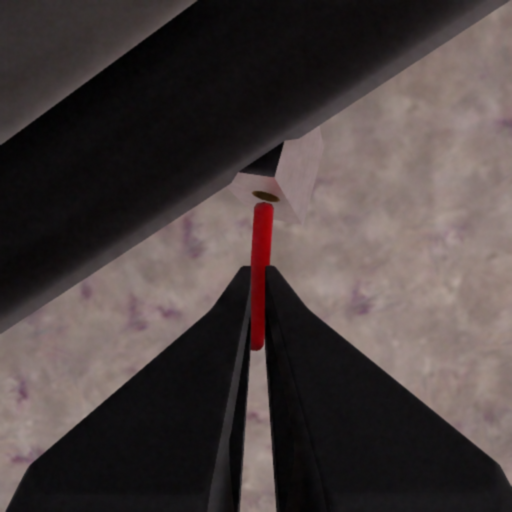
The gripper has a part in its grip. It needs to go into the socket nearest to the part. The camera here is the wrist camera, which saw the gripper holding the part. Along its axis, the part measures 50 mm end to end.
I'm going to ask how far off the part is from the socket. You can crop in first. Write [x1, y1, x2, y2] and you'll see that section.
[170, 130, 330, 290]
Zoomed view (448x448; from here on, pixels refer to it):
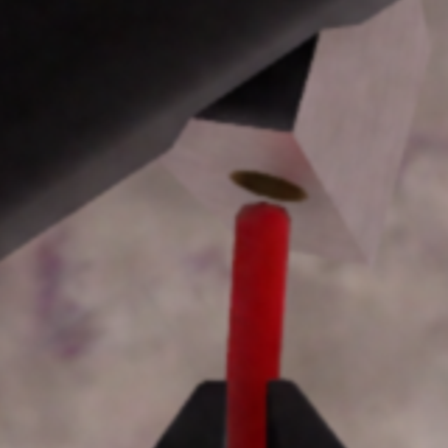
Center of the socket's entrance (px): (268, 186)
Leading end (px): (264, 201)
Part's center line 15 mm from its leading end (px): (255, 332)
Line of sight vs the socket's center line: 73°
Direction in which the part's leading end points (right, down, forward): [0.06, -0.99, -0.15]
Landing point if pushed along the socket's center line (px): (270, 179)
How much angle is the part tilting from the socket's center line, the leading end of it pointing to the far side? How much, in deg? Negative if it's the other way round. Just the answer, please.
-15
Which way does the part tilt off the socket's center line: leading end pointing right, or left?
Left
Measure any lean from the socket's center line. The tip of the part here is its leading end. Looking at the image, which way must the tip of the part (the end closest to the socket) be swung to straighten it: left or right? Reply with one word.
right
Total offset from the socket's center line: 2.9 mm
